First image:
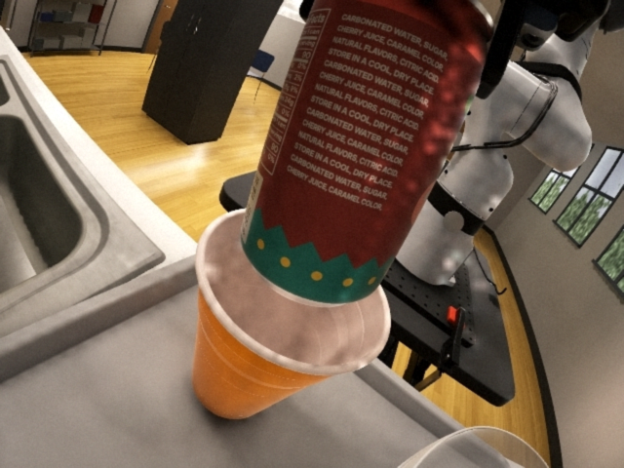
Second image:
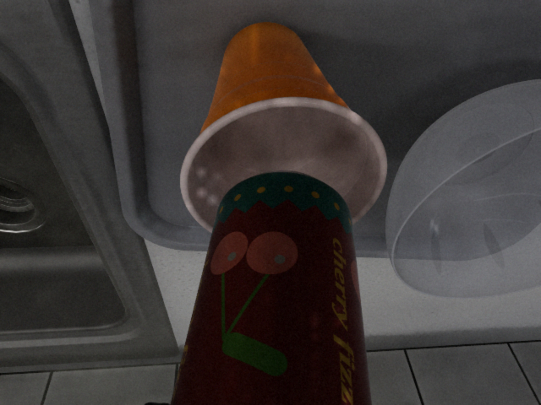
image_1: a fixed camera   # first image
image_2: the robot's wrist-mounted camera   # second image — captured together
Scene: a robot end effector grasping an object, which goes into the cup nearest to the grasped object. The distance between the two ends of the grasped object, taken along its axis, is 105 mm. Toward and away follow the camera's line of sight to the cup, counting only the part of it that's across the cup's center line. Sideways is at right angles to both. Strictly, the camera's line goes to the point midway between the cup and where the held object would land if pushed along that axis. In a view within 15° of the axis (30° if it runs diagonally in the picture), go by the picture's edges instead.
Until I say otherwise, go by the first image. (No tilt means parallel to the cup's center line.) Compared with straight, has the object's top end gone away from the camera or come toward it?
Away

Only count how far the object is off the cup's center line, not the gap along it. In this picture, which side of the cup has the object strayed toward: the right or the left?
It has strayed toward the left.

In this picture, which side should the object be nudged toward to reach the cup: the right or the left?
It should be nudged toward the right.

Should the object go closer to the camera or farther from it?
Farther

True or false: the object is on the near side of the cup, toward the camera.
True

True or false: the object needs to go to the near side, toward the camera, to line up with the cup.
False

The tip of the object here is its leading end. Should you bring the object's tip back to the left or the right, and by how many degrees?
The left, 9°

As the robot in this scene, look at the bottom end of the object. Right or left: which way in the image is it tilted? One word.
right

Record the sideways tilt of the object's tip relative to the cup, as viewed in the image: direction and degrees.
Right, 9°
